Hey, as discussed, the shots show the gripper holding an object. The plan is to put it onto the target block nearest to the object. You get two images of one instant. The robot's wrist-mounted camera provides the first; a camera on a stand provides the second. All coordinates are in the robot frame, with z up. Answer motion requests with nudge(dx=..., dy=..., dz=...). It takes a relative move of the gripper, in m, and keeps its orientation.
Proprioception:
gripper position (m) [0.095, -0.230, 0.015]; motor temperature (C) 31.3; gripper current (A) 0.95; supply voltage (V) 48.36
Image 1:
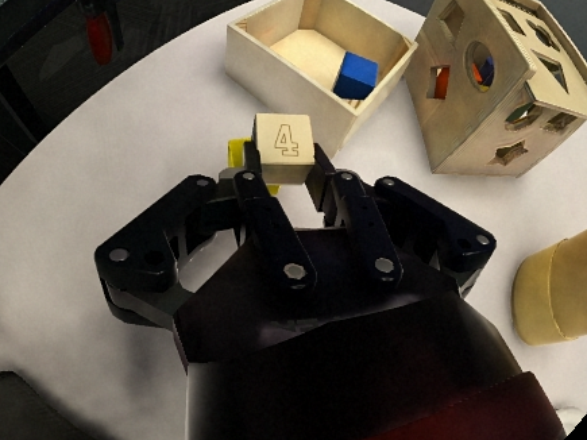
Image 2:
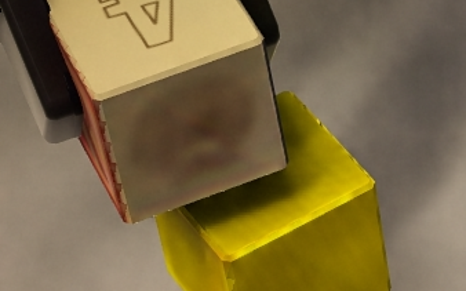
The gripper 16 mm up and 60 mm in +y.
nudge(dx=0.000, dy=0.060, dz=0.016)
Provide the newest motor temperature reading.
31.3 C
